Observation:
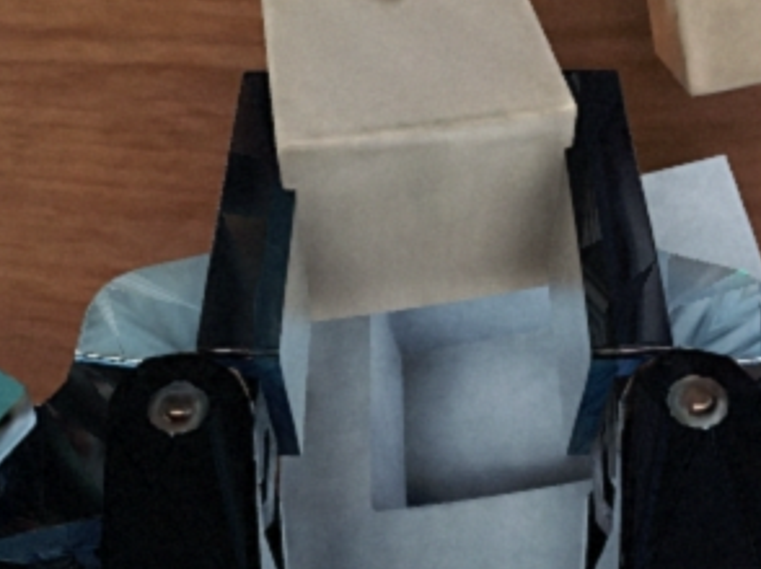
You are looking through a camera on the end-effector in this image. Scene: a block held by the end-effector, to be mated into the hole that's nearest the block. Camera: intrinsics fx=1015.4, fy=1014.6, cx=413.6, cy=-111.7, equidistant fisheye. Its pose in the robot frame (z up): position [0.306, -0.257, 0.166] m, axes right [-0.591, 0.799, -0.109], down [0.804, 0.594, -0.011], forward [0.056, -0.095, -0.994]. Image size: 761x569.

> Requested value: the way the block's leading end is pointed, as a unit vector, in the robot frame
[0.71, 0.47, -0.52]
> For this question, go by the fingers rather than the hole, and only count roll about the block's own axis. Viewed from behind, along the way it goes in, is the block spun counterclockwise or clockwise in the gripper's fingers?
counterclockwise
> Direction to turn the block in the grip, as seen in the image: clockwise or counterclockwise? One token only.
clockwise
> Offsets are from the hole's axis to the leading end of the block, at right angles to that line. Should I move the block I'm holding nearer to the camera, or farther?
I should move it nearer.
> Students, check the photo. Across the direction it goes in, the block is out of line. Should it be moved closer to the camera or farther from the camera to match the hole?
Closer
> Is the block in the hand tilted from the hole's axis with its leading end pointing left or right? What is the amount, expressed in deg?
13° left
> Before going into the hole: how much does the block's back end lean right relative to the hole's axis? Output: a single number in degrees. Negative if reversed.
13
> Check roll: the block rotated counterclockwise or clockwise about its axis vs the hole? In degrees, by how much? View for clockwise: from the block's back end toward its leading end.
8° counterclockwise
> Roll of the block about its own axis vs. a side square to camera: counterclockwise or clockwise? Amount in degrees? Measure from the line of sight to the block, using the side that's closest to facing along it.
9° counterclockwise
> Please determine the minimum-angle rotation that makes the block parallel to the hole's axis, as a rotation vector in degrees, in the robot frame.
[5, 6, 12]
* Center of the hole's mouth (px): x=502, y=374
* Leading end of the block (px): x=408, y=215
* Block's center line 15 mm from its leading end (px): x=407, y=130
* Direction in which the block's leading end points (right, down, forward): [0.01, 0.86, 0.51]
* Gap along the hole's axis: 20.9 mm
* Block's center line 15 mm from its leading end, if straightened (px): x=375, y=133
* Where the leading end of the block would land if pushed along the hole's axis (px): x=446, y=308
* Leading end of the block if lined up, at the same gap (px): x=468, y=284
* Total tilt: 14°
